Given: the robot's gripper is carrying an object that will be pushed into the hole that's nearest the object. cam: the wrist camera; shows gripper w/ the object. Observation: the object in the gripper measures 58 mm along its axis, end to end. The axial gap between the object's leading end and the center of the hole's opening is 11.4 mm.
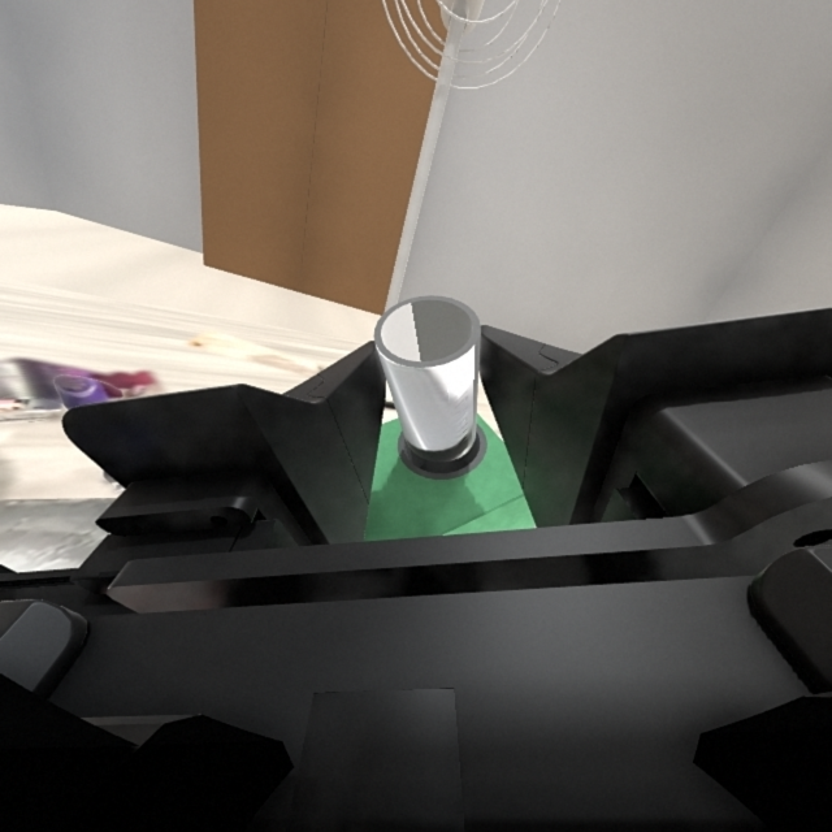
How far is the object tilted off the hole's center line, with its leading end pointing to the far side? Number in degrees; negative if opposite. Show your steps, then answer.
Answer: Leading end at (439, 429)
50 mm back along its center line: (427, 347)
If it were straight, that would be at (425, 330)
The difference has a component of 13.8 px to the near side
At about 1.42 px/mm, that's 13.8 / 1.42 = 9.7 mm
Its back end leans asin(9.7 / 50) = 11° that way, so its leading end points to the far side
Answer: 11
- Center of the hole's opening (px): (440, 441)
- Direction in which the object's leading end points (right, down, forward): [0.14, 0.59, 0.80]
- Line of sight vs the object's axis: 34 deg
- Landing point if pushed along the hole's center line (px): (441, 446)
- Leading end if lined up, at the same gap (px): (438, 425)
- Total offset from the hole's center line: 3.0 mm
